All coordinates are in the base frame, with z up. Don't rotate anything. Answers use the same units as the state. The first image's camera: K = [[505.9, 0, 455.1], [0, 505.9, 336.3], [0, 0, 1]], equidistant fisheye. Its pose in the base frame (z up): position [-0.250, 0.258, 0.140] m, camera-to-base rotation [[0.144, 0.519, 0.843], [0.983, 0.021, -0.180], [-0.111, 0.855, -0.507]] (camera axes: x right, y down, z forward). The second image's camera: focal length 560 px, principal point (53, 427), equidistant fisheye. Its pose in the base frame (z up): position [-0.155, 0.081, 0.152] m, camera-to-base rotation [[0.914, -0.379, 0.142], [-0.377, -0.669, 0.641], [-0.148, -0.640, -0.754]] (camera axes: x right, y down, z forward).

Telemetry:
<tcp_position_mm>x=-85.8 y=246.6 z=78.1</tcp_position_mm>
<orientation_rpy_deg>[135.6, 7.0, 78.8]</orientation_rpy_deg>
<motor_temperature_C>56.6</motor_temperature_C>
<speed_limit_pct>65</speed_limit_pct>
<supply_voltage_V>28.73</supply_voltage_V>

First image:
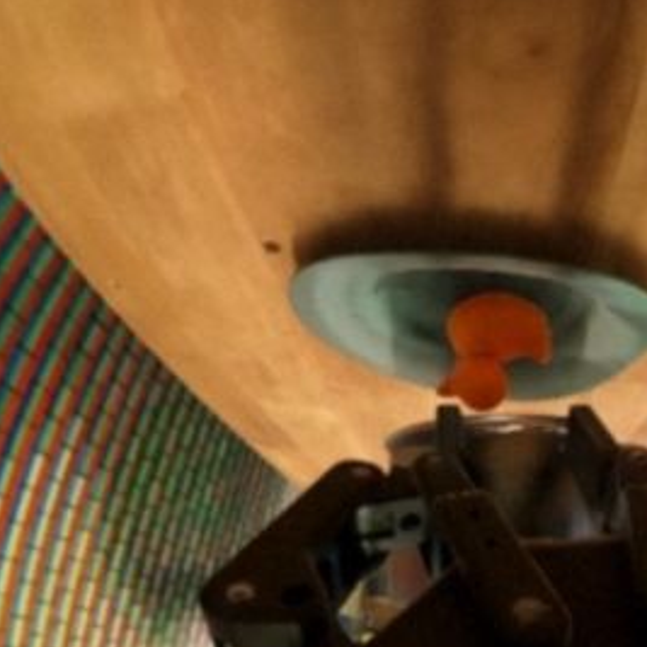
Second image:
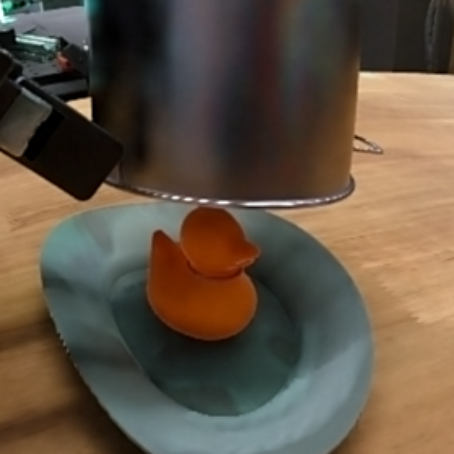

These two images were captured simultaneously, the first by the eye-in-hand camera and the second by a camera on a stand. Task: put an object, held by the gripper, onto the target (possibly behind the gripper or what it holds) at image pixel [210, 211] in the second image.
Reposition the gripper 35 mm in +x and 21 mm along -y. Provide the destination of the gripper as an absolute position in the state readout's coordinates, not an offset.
x=-50.8 y=225.6 z=78.1
